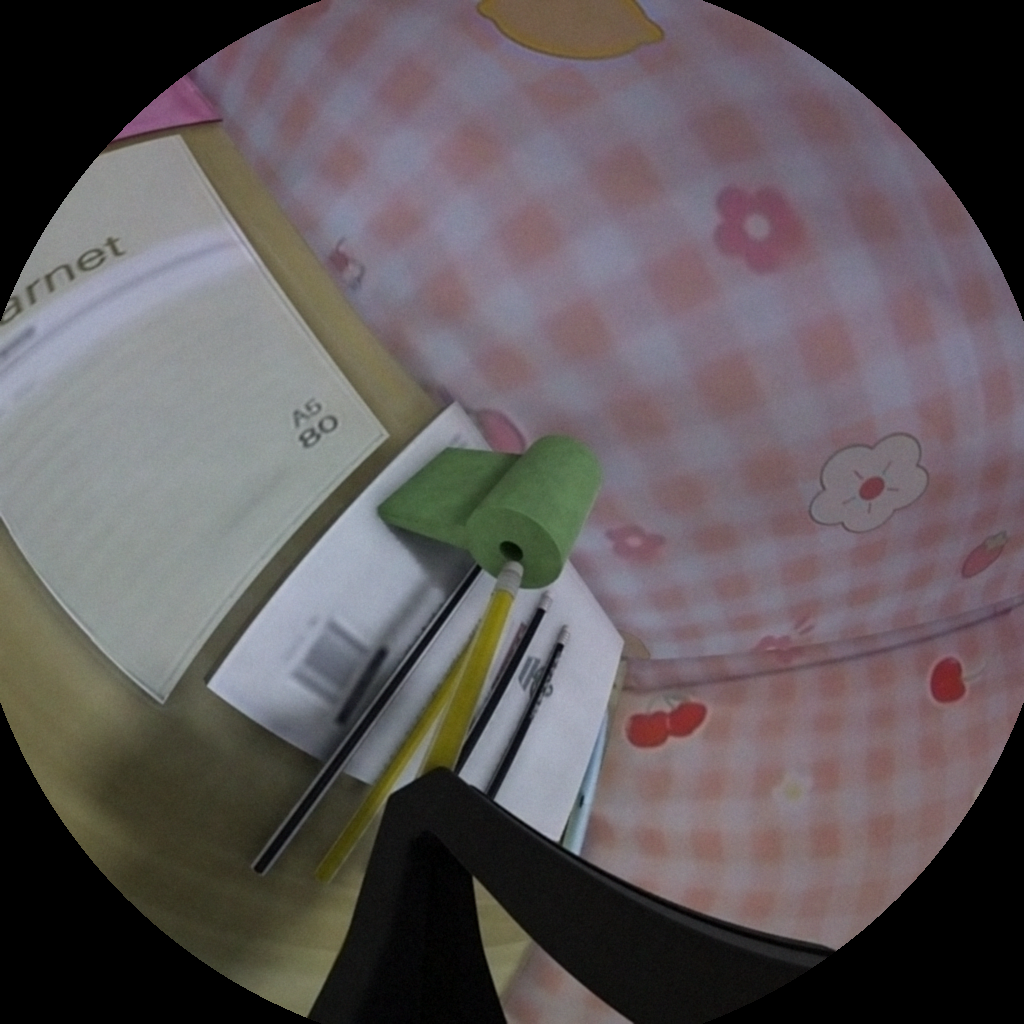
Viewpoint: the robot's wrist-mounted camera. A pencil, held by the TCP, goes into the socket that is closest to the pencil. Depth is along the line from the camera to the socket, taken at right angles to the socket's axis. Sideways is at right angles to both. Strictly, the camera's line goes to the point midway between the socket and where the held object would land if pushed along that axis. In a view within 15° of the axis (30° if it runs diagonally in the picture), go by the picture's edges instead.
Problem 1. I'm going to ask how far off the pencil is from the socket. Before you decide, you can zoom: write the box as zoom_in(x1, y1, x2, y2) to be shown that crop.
zoom_in(440, 500, 580, 640)
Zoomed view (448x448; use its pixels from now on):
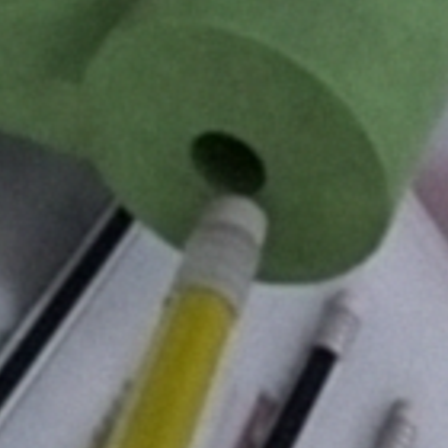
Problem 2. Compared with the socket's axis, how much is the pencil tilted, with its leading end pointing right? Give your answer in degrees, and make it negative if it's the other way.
-7
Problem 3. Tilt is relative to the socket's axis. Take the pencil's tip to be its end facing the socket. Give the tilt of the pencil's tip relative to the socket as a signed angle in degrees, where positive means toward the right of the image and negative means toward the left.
-7°
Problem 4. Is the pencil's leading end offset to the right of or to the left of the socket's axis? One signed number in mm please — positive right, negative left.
+3.7
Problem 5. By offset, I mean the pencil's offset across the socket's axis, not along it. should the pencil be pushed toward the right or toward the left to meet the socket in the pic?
toward the left
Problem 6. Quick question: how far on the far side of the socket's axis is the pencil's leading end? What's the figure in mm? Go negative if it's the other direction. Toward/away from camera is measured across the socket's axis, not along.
+4.9
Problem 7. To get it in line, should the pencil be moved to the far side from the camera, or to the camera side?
To the camera side, 4.9 mm.
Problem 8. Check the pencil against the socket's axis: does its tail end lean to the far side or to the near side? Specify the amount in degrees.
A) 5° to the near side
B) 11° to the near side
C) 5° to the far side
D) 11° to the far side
B
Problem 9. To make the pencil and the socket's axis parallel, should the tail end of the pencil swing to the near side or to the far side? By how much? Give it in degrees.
11° to the far side
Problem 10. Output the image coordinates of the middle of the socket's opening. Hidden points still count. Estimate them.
(227, 164)
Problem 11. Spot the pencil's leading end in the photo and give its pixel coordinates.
(237, 216)
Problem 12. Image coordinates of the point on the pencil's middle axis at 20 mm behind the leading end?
(186, 350)
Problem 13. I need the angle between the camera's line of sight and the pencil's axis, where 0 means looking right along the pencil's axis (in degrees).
41
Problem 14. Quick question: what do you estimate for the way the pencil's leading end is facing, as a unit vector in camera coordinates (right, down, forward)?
[0.23, -0.50, 0.83]
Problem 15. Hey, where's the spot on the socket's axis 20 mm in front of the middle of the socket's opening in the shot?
(136, 302)
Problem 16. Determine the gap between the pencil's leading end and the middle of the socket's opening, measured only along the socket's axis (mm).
1.2
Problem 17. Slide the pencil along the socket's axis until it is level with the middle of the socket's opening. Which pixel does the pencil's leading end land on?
(241, 209)
